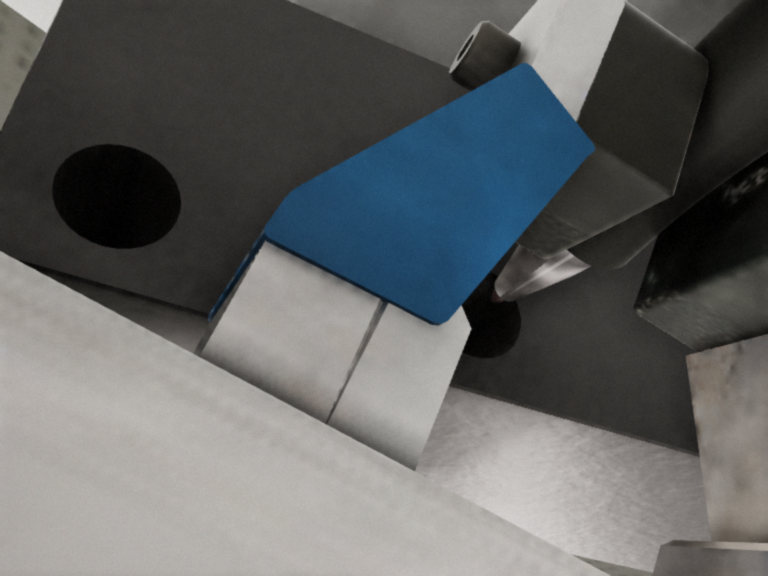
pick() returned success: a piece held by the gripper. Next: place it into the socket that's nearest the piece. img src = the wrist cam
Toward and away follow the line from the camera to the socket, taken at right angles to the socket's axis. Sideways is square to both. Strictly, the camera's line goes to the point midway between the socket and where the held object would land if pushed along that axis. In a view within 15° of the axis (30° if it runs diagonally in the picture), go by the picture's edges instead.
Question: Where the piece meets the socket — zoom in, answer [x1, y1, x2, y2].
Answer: [380, 220, 590, 430]
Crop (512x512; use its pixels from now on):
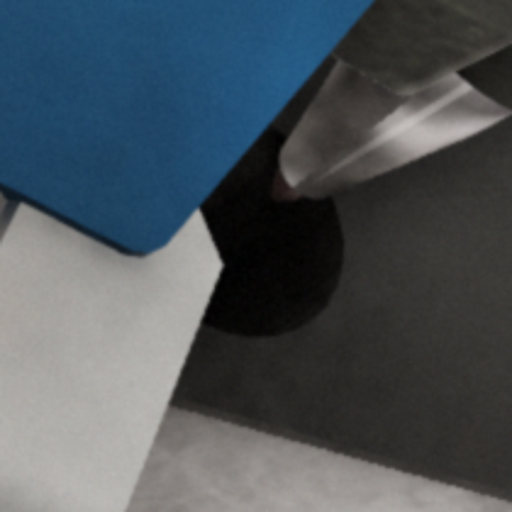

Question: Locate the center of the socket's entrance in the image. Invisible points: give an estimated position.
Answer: [231, 216]

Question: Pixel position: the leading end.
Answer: [275, 196]

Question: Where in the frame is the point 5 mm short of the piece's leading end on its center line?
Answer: [329, 151]

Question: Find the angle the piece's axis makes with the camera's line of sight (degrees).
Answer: 45°

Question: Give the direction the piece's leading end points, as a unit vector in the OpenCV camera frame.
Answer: [-0.44, 0.47, 0.77]

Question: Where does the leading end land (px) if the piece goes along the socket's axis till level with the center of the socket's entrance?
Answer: [272, 198]

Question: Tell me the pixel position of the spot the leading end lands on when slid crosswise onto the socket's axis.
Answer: [234, 213]

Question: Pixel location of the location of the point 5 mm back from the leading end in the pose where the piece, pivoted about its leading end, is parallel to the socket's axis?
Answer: [326, 153]

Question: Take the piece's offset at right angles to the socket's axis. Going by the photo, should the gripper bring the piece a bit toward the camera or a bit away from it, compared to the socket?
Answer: A bit toward the camera, 2.9 mm.

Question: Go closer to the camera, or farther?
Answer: Closer.

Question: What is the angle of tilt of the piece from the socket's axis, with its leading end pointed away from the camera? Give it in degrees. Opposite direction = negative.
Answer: -3
